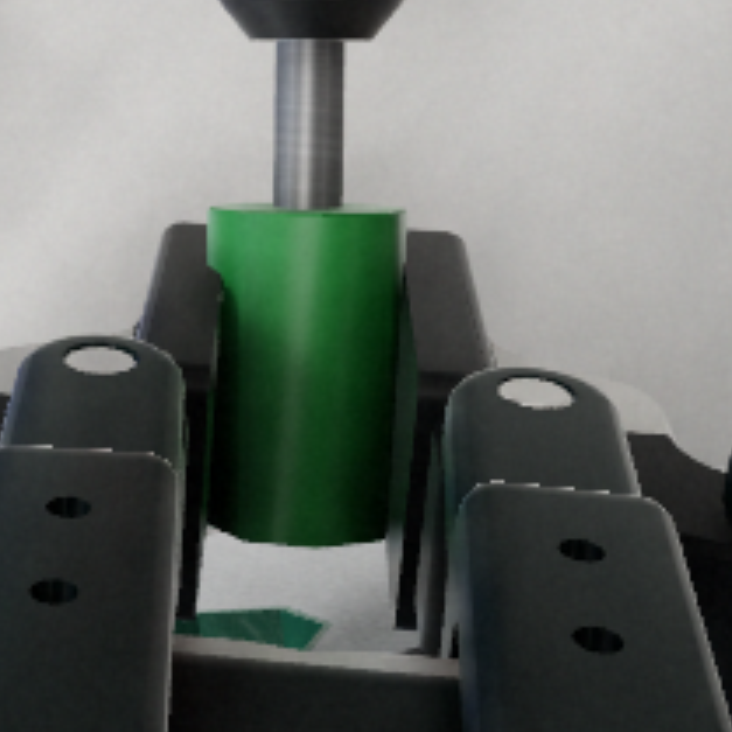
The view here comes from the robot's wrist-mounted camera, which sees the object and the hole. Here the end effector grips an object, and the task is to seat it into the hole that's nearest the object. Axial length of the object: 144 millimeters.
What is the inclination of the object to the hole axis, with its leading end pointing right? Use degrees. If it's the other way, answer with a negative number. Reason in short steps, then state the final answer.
Leading end at (302, 525)
30 mm back along its center line: (308, 183)
If it were straight, that would be at (251, 187)
The difference has a component of 56.6 px right
At about 11.58 px/mm, that's 56.6 / 11.58 = 4.9 mm
Its back end leans asin(4.9 / 30) = 9° that way, so its leading end points left
So: -9
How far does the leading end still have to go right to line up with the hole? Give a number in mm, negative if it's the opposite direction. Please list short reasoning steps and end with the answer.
Leading end at (302, 525), hole at (206, 643)
Gap along the axis ≈ 10.5 mm
Pushed straight in, it lands at (320, 641)
Its miss has a component of 113.7 px right
Scale that way ≈ 11.19 px/mm
Offset = 113.7 / 11.19 = 10.2 mm
So: -10.2
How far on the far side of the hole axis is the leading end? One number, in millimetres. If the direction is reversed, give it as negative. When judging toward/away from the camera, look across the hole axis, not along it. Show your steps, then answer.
Leading end at (302, 525), hole at (206, 643)
Gap along the axis ≈ 10.5 mm
Pushed straight in, it lands at (320, 641)
Its miss has a component of 14.5 px toward the camera
Scale that way ≈ 3.15 px/mm
Offset = 14.5 / 3.15 = 4.6 mm
So: -4.6
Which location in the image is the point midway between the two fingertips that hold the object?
(305, 322)
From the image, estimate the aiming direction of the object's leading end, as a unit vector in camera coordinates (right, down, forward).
[-0.01, 1.00, 0.08]
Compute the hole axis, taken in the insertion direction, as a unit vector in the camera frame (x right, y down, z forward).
[0.16, 0.99, 0.06]
